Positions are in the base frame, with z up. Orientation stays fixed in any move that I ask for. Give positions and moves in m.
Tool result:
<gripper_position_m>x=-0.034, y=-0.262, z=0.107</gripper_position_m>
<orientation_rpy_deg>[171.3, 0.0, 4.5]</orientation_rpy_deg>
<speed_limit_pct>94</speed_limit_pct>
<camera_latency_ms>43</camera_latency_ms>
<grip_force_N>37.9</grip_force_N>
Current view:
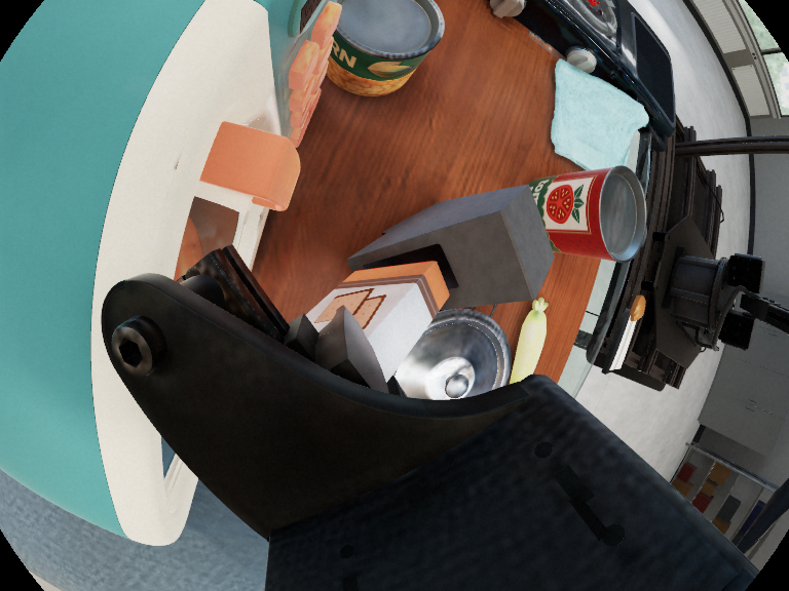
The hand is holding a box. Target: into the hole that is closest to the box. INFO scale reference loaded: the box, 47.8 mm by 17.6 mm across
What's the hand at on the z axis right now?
0.107 m

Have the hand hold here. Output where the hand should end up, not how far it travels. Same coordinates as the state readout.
x=-0.034, y=-0.262, z=0.107
